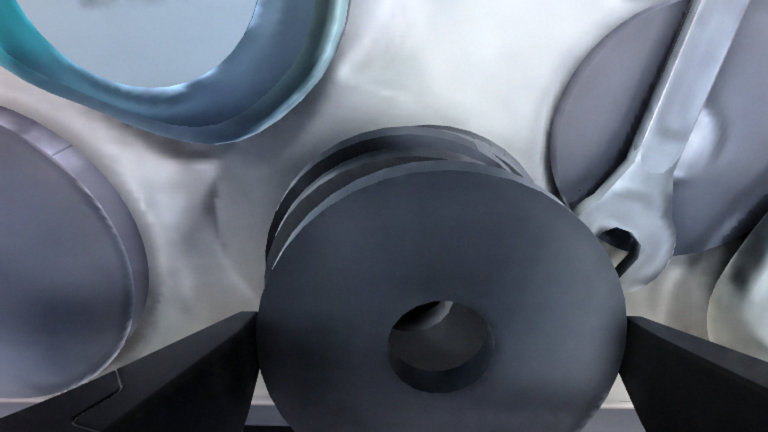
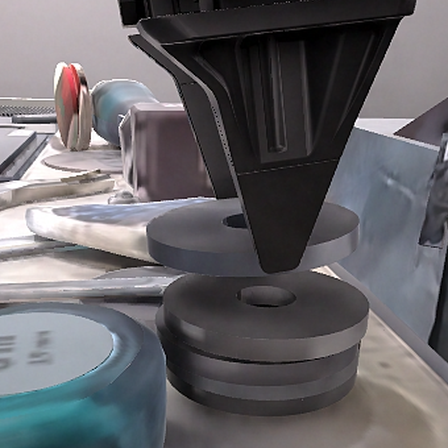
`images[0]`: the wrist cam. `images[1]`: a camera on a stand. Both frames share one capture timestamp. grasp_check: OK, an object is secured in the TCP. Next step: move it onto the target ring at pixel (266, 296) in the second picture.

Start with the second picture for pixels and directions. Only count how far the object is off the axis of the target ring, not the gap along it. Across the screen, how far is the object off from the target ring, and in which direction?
6 mm to the left

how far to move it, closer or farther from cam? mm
closer, 3 mm

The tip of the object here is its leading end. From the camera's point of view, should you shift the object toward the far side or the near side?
The near side

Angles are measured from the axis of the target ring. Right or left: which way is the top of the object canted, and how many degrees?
Left, 5 degrees

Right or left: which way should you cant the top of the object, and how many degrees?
Right, 5 degrees
